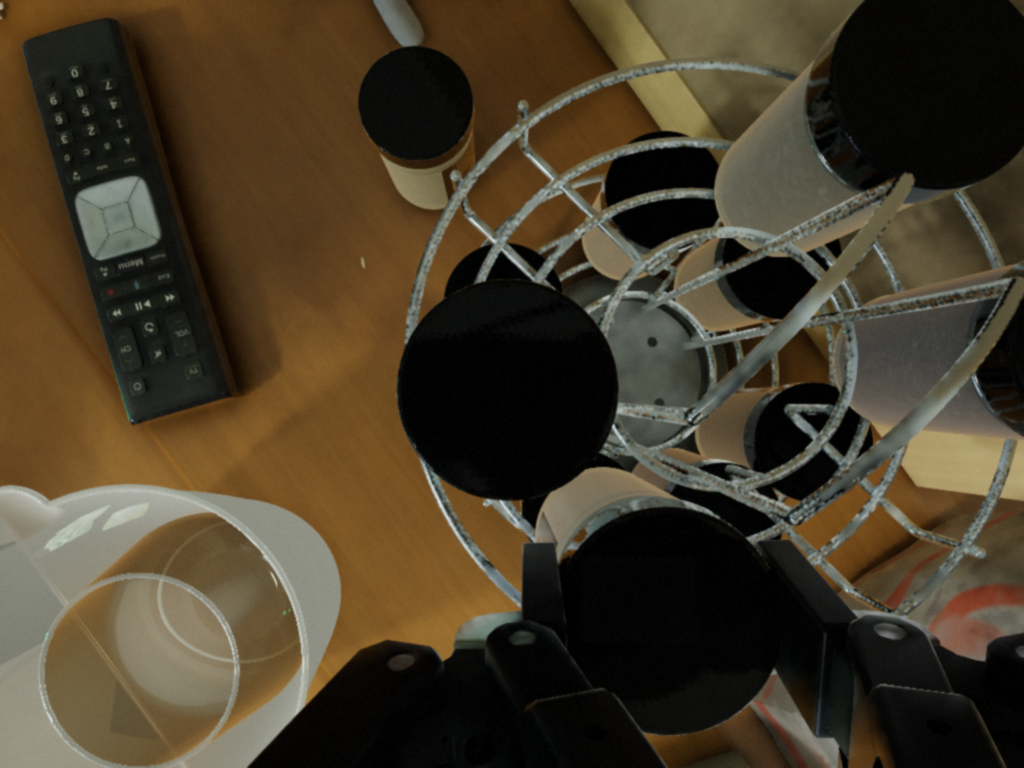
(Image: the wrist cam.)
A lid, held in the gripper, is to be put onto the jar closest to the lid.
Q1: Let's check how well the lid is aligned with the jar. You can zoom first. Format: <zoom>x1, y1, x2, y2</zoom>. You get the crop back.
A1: <zoom>490, 368, 890, 768</zoom>
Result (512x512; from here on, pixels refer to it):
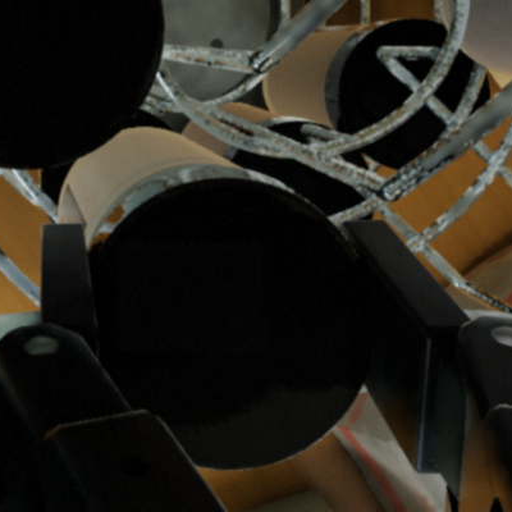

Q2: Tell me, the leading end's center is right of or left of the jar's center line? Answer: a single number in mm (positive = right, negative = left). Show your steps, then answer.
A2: Leading end at (215, 301), jar at (202, 286)
Gap along the axis ≈ 8.3 mm
Pushed straight on, it lands at (204, 288)
Its miss has a component of 1.9 px right
Scale that way ≈ 5.73 px/mm
Offset = 1.9 / 5.73 = 0.3 mm
Answer: 0.3

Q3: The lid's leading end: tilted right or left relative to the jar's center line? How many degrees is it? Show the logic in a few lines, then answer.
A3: Leading end at (215, 301)
10 mm back along its center line: (225, 320)
If it were straight, that would be at (228, 319)
The difference has a component of 3.9 px left
At about 6.41 px/mm, that's 3.9 / 6.41 = 0.6 mm
Its back end leans asin(0.6 / 10) = 3° that way, so its leading end points right
Answer: 3° right
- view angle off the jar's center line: 18°
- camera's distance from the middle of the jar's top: 17.8 cm
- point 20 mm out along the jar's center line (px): (229, 320)
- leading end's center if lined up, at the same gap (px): (213, 299)
